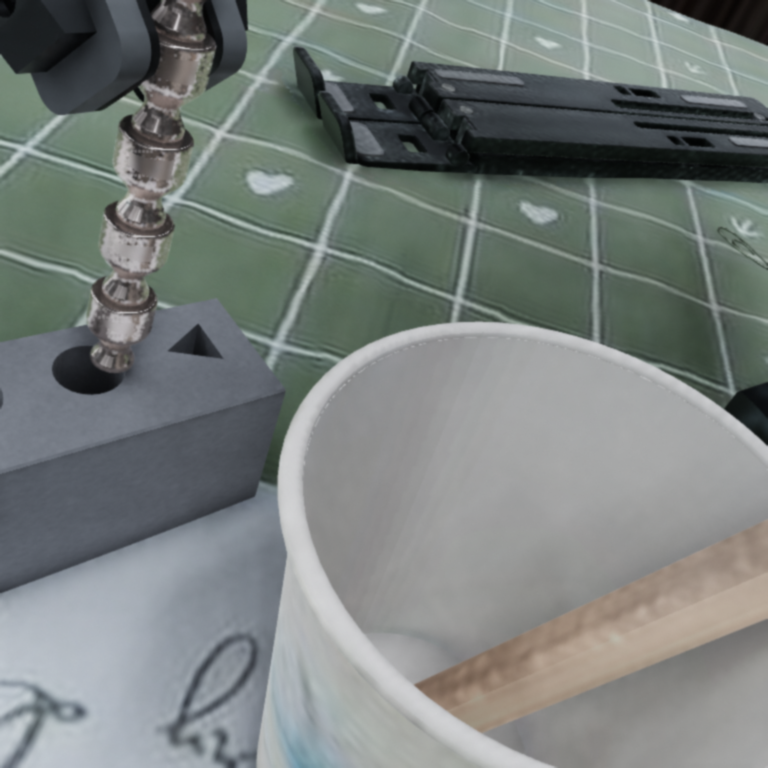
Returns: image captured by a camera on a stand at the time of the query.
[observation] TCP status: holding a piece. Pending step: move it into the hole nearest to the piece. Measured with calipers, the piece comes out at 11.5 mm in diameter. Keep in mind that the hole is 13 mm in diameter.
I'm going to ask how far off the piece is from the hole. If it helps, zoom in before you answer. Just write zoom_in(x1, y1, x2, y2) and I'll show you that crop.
zoom_in(0, 170, 260, 430)
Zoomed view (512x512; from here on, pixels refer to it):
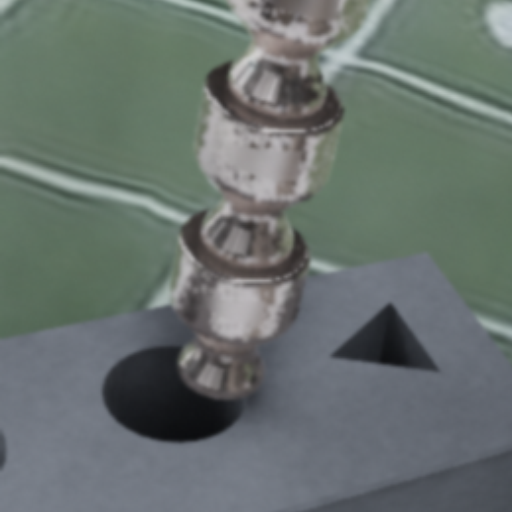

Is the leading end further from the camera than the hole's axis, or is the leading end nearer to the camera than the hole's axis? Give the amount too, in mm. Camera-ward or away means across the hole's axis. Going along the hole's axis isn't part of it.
0.5 mm further

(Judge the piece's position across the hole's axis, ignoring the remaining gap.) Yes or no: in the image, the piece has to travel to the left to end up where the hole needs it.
Yes

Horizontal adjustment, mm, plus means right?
-3.9 mm

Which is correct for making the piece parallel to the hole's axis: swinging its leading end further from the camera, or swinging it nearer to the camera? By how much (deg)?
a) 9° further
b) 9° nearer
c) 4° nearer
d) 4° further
d

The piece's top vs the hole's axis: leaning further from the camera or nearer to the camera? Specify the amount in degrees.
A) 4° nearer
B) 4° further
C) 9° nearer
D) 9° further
B

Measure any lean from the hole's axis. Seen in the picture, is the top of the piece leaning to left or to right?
right

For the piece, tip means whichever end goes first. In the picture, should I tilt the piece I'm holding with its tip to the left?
No

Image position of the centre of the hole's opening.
[175, 393]

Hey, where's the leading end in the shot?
[220, 374]

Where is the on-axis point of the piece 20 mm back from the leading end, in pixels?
[253, 205]

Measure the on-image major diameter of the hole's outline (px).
144

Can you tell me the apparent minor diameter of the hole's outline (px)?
96

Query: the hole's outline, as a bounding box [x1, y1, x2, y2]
[102, 346, 246, 442]

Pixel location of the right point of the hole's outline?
[246, 398]

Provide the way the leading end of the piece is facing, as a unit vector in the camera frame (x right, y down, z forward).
[-0.34, 0.73, 0.59]

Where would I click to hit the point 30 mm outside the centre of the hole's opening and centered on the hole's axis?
[193, 138]

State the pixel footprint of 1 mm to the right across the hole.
11.1

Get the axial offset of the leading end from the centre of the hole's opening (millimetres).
2.5

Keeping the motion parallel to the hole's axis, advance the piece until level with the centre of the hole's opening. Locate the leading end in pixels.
[218, 392]
